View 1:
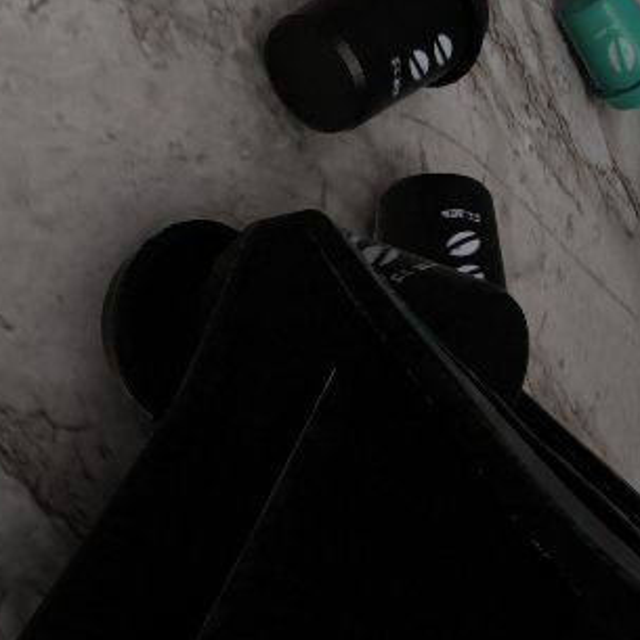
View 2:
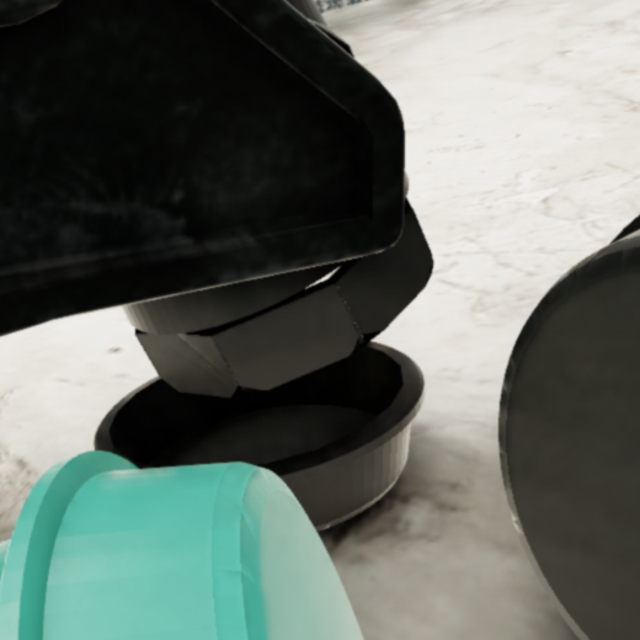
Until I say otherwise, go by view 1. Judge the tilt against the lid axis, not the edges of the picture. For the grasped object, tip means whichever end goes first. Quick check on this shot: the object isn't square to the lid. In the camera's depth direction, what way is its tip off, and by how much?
Away from the camera, 3.7°
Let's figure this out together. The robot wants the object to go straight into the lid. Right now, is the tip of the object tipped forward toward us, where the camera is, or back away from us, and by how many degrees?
Back away from us, 3.7 degrees.
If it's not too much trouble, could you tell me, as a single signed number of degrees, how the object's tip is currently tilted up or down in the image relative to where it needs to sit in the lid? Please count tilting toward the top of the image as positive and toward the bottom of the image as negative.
+14.4°
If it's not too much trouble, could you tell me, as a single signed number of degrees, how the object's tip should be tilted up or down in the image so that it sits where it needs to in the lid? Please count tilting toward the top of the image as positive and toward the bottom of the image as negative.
-14.4°
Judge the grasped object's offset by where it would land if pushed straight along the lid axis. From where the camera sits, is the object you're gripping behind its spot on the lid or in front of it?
Behind
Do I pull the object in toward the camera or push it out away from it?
Pull it in toward the camera, 4.8 mm.
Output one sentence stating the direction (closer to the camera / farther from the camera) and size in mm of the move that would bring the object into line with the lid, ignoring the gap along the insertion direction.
Move it 4.8 mm closer to the camera.
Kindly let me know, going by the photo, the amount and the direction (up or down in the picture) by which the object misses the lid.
Up, 4.3 mm
